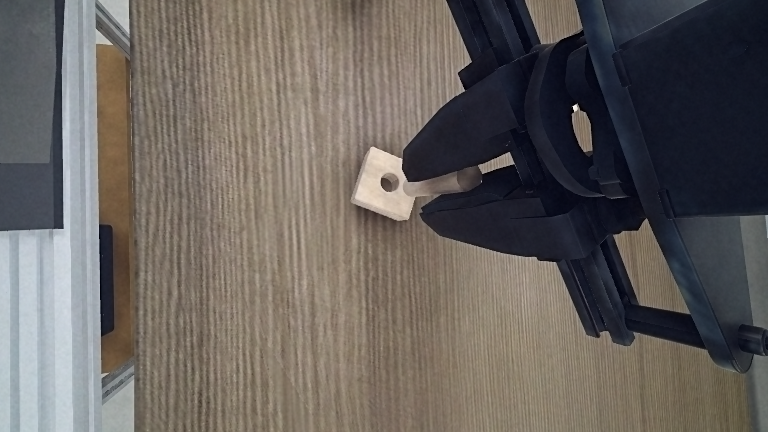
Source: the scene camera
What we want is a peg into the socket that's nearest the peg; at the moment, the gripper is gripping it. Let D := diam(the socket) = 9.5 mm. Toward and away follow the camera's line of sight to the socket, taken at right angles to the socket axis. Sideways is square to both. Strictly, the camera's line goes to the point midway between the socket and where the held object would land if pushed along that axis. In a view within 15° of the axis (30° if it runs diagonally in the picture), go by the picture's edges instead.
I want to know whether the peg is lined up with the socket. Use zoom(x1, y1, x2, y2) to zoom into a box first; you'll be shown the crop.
zoom(360, 150, 460, 250)
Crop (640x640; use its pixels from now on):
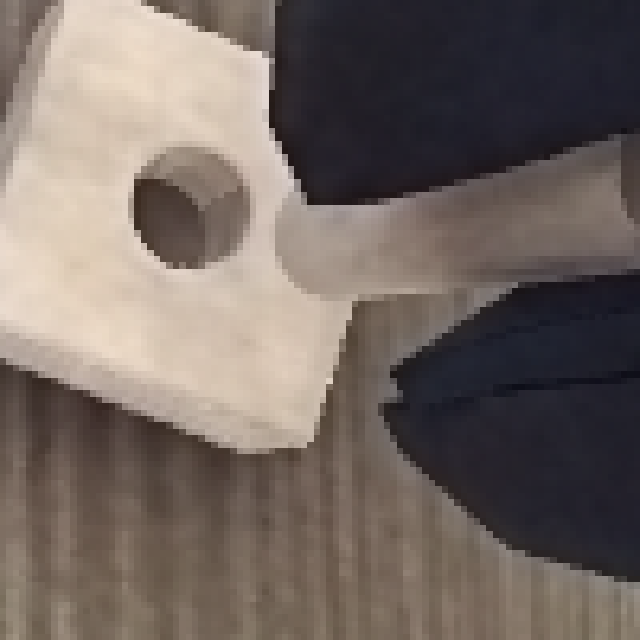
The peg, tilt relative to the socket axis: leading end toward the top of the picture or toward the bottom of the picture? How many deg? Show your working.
Leading end at [329, 237]
30 mm back along its center line: [533, 200]
If it were straight, that would be at [514, 154]
The difference has a component of 49.7 px toward the bottom of the picture
At about 18.37 px/mm, that's 49.7 / 18.37 = 2.7 mm
Its back end leans asin(2.7 / 30) = 5° that way, so its leading end points toward the top of the picture
So: up, 5°
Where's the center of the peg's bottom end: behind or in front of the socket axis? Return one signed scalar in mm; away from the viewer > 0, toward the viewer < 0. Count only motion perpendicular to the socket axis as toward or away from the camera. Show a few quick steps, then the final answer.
Leading end at [329, 237], socket at [192, 207]
Gap along the axis ≈ 19.2 mm
Pushed straight in, it lands at [249, 272]
Its miss has a component of 19.7 px away from the viewer
Scale that way ≈ 11.94 px/mm
Offset = 19.7 / 11.94 = 1.6 mm
So: 1.6
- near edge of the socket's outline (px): [140, 234]
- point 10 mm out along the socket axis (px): [228, 184]
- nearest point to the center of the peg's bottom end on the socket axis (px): [265, 161]
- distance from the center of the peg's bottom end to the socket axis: 6.9 mm
